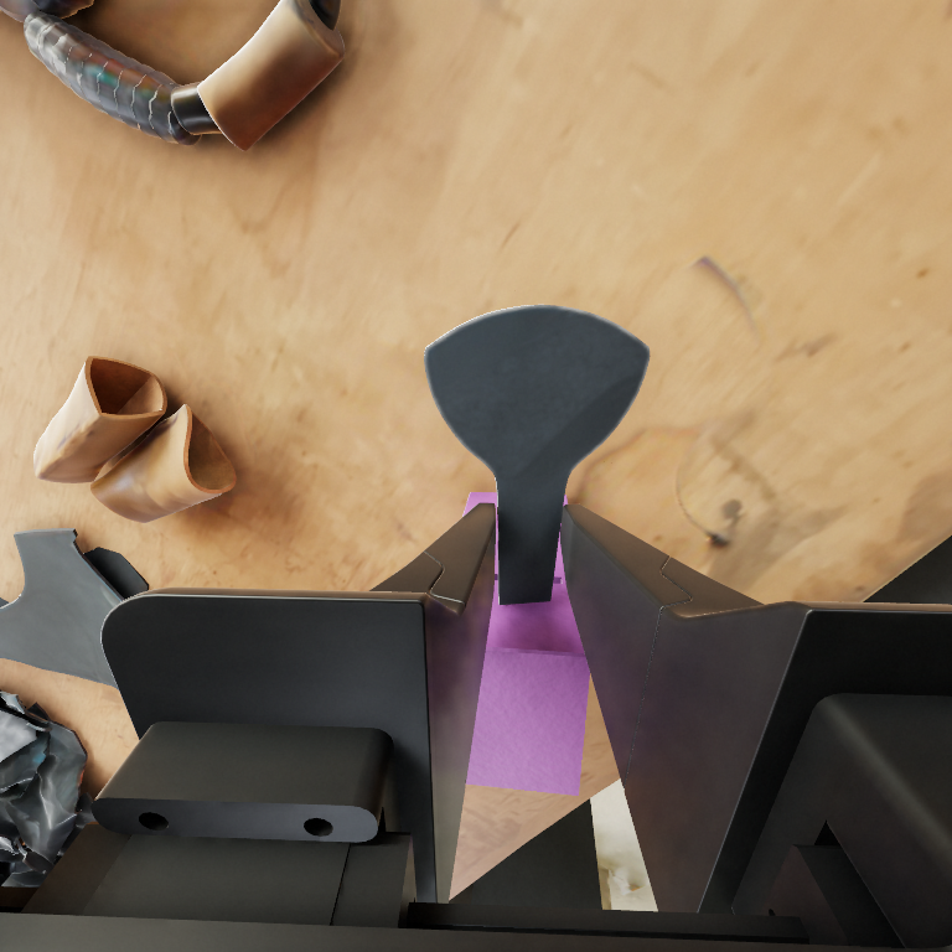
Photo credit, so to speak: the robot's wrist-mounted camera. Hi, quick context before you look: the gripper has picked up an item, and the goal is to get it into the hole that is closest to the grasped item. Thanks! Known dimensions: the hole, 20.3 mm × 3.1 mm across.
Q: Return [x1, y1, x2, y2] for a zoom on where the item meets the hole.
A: [410, 350, 820, 760]
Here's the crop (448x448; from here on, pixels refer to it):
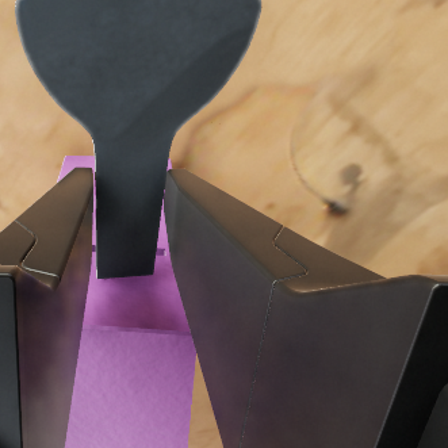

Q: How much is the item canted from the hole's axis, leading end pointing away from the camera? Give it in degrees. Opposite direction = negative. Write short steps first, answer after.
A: If it were straight, the item would be seen about 52° from end-on
It's seen about 53° from end-on
Its tail end leans 53 - 52 = 1° further from the camera, so its leading end points nearer to the camera
Answer: -1

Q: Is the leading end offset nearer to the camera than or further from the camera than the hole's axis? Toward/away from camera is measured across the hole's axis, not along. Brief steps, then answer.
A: Leading end at (124, 275), hole at (126, 250)
Gap along the axis ≈ 0.7 mm
Pushed straight in, it lands at (124, 278)
Its miss has a component of 28.1 px nearer to the camera
Scale that way ≈ 2.45 px/mm
Offset = 28.1 / 2.45 = 11.5 mm
Answer: nearer

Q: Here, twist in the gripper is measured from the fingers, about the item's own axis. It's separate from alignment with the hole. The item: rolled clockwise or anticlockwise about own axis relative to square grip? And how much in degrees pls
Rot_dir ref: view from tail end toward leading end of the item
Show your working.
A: Across its leading end, its midline runs from (96, 277) to (152, 274)
Square in the fingers, that would run from (95, 275) to (153, 276)
So it's rolled about 8° anticlockwise
Answer: anticlockwise, 8°

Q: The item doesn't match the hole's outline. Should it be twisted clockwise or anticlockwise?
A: clockwise

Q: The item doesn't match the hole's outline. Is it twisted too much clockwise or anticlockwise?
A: anticlockwise
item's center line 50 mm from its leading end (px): (136, 72)
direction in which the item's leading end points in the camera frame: [-0.01, 0.93, 0.37]
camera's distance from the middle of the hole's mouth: 13.4 cm
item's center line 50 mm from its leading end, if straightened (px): (128, 73)
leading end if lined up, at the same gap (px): (126, 247)
